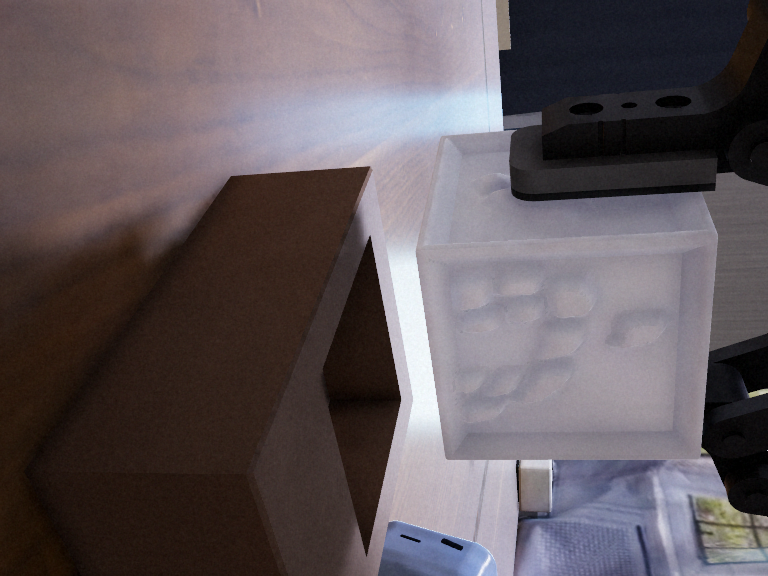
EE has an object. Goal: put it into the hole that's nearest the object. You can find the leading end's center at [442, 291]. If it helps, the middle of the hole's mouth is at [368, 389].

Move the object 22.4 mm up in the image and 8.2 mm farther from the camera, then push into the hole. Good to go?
No. That move goes the wrong way. Shift the object 22.4 mm down in the image and 8.2 mm farther from the camera. Then slide it straight in.
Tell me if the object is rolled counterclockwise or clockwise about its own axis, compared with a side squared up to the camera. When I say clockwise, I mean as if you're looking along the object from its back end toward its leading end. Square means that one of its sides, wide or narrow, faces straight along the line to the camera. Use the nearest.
counterclockwise
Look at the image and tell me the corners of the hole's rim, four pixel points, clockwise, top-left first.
[370, 233], [401, 399], [366, 558], [320, 375]
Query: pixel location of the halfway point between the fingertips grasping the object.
[537, 285]
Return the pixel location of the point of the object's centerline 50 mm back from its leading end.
[675, 281]
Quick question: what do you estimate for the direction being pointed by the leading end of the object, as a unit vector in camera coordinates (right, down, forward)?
[-0.98, 0.04, 0.20]
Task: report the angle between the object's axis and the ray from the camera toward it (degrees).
83°
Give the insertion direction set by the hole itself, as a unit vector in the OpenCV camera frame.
[-0.97, 0.04, 0.22]
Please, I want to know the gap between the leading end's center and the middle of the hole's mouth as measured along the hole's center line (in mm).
19.8 mm
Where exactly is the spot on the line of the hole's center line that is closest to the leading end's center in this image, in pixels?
[450, 389]
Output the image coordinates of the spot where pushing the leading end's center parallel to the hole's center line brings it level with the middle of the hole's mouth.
[357, 294]
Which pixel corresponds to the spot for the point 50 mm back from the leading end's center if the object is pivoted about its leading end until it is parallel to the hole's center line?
[676, 283]
